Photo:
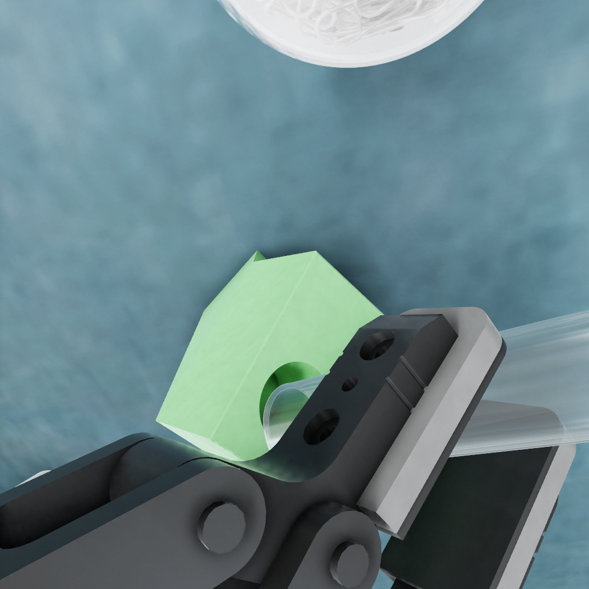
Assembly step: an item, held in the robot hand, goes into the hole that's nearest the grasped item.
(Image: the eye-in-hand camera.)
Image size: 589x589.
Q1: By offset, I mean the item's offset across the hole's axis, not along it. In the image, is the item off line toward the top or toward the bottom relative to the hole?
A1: Toward the bottom
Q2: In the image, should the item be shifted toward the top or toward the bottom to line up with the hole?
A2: Toward the top
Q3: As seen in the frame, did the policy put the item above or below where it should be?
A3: Below
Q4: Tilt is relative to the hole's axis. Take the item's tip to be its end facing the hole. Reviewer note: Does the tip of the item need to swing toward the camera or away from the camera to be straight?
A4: The tip needs to swing 9.3° away from the camera.
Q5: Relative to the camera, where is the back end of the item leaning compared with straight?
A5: Away from the camera
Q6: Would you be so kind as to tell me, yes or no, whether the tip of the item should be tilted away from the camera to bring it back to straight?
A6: Yes
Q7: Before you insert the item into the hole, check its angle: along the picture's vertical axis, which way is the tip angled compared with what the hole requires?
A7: Down
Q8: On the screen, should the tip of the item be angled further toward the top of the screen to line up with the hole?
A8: Yes
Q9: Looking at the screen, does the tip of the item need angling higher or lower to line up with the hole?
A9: Higher
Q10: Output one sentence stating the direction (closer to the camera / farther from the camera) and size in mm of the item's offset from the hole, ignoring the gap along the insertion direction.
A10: The item is 5.2 mm closer to the camera.
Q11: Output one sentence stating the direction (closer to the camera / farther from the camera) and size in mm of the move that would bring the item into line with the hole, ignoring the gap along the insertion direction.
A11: Move it 5.2 mm farther from the camera.
